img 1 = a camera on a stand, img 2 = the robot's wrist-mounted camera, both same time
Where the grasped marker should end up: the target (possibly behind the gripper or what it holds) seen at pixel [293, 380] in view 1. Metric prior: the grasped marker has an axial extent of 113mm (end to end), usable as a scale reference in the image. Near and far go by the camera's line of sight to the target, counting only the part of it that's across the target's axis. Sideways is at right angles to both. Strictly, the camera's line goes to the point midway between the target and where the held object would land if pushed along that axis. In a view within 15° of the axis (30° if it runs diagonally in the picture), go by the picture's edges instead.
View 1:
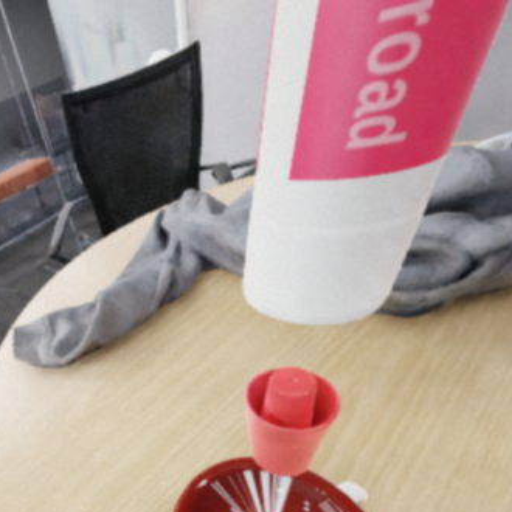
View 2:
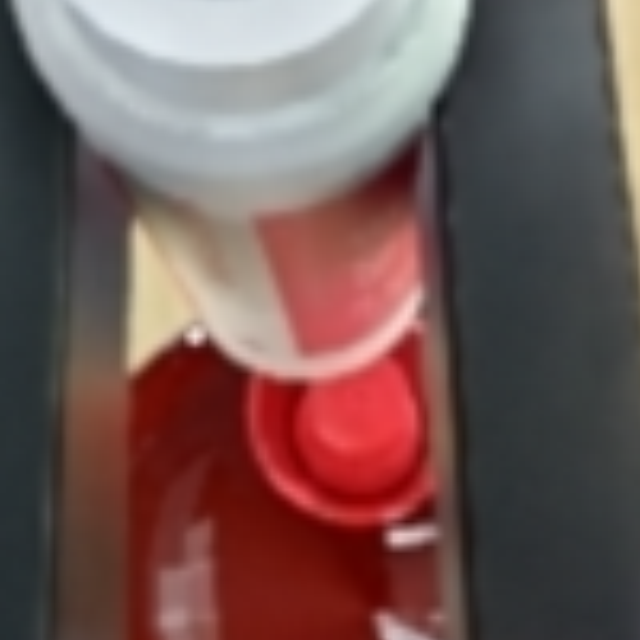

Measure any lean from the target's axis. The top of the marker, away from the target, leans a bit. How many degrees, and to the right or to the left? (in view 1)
3° to the right

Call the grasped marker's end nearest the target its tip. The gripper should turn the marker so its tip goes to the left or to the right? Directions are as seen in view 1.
So the tip goes to the right.

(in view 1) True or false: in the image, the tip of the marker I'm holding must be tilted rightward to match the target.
True

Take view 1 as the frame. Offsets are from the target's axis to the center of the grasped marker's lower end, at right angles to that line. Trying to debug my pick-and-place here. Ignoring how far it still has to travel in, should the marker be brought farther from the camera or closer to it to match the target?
Farther

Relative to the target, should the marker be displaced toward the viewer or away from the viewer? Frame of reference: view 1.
Away from the viewer

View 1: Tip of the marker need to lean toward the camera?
No

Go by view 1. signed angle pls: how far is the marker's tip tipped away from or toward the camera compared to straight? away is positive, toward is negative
-5°
